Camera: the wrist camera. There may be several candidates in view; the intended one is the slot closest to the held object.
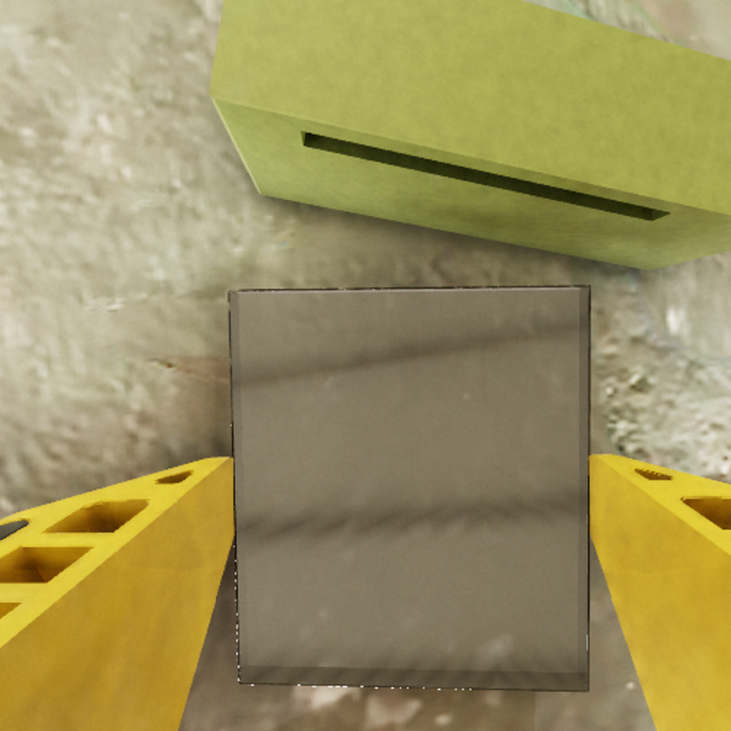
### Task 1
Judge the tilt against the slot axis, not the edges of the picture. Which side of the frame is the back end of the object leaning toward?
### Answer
Right

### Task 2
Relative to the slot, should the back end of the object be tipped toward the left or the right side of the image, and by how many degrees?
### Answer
Toward the left side, 8.6 degrees

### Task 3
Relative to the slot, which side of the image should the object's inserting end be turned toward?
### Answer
Right

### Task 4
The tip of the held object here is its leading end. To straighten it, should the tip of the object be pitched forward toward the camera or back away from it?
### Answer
The tip should be pitched back away from the camera.

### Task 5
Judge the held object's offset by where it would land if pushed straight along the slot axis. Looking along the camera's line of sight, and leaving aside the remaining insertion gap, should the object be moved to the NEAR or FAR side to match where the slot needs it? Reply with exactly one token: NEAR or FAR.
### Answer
NEAR

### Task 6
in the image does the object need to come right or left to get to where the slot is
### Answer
right

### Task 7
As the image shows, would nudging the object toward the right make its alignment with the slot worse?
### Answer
No

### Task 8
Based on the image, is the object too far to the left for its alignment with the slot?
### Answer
Yes
